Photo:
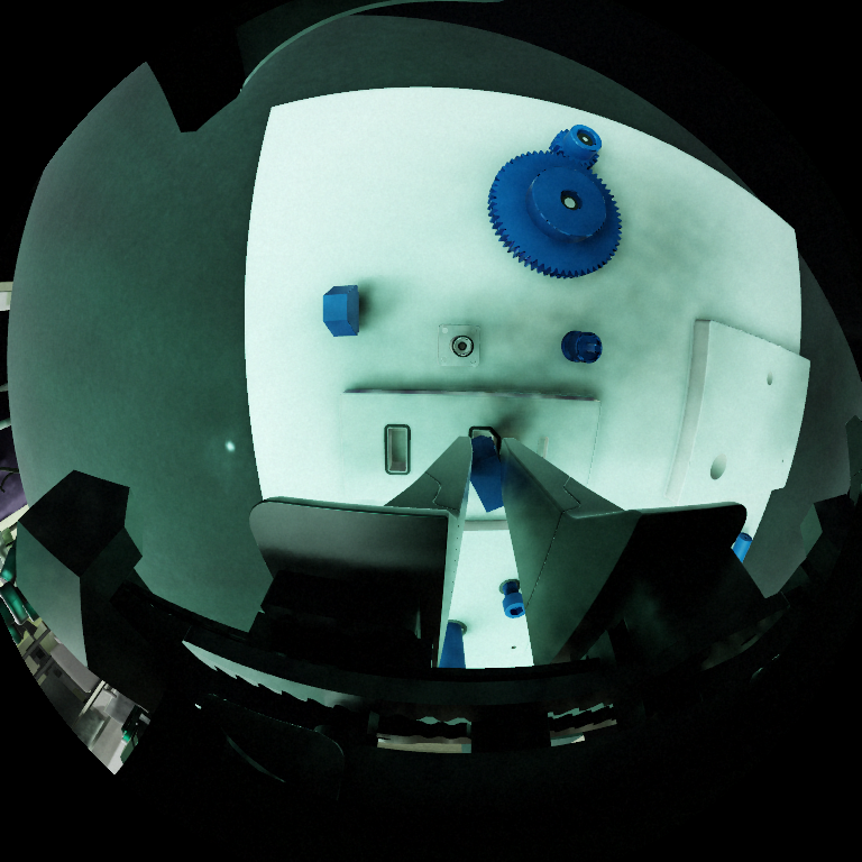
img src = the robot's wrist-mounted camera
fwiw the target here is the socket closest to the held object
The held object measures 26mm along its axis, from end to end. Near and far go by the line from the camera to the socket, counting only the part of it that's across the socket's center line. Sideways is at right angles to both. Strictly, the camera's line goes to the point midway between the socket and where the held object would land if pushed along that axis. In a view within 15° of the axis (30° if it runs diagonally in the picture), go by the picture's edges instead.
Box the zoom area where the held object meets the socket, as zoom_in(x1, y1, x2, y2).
zoom_in(420, 400, 540, 520)
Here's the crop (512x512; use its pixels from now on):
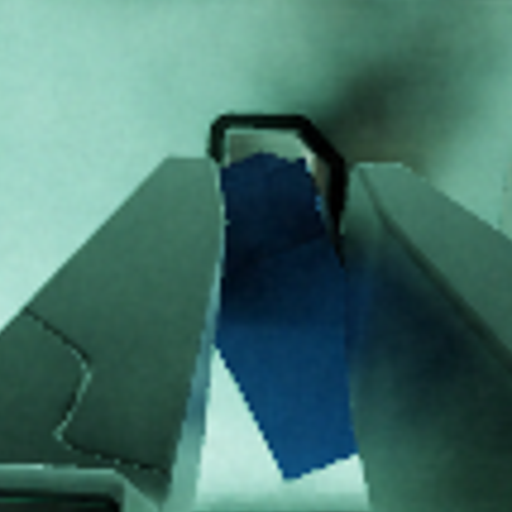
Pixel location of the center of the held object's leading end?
(277, 227)
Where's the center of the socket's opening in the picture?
(272, 222)
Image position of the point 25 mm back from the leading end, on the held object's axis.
(304, 357)
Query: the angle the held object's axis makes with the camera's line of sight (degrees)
27°
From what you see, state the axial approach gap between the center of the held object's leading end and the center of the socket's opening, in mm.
2.9 mm
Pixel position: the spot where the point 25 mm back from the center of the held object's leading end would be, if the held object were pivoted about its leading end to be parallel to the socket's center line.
(326, 331)
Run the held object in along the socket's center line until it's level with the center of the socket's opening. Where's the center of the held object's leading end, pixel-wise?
(272, 217)
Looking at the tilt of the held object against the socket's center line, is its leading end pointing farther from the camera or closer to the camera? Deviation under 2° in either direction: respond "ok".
Closer
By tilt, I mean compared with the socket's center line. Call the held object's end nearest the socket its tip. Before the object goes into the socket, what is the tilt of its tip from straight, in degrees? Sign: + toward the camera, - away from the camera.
+3°
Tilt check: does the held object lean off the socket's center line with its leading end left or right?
Right
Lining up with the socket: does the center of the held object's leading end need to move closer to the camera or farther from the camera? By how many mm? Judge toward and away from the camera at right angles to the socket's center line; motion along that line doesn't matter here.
Farther, 0.5 mm
